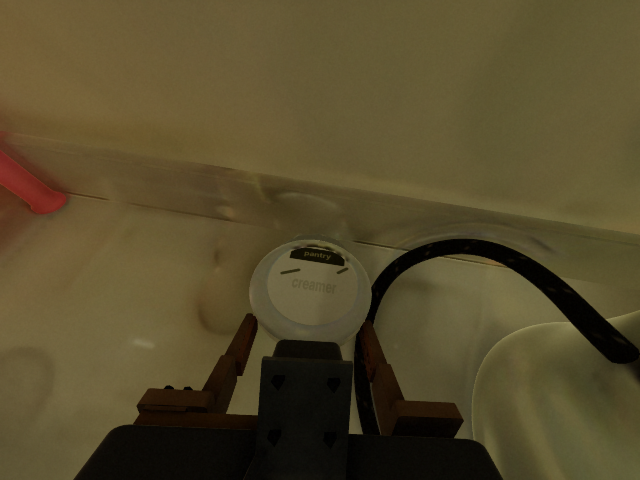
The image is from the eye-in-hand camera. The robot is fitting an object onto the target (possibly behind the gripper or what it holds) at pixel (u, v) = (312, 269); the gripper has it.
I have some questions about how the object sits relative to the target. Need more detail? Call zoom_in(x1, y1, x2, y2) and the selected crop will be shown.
zoom_in(170, 180, 430, 440)
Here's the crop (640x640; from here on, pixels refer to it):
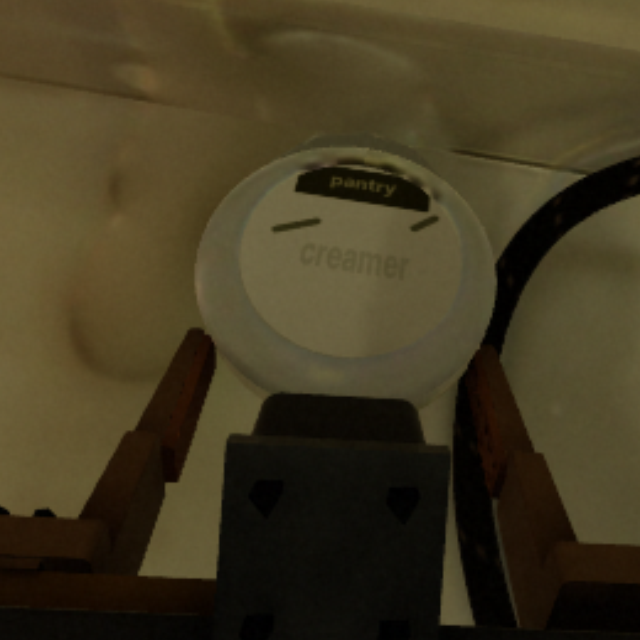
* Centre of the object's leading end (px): (348, 278)
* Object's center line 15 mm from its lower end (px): (350, 253)
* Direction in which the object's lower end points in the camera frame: [-0.07, 0.67, 0.74]
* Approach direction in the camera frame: [-0.06, 0.52, 0.85]
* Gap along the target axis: 1.86 cm
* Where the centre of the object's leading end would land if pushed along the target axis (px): (346, 295)
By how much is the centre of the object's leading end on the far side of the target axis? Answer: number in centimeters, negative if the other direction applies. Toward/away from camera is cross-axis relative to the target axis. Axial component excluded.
-2.82
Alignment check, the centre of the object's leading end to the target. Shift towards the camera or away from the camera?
Away
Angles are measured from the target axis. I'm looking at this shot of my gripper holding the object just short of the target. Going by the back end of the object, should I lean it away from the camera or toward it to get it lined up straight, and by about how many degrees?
Toward the camera, 11°
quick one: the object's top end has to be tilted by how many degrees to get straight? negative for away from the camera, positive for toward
+11°
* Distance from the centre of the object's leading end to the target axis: 2.82 cm
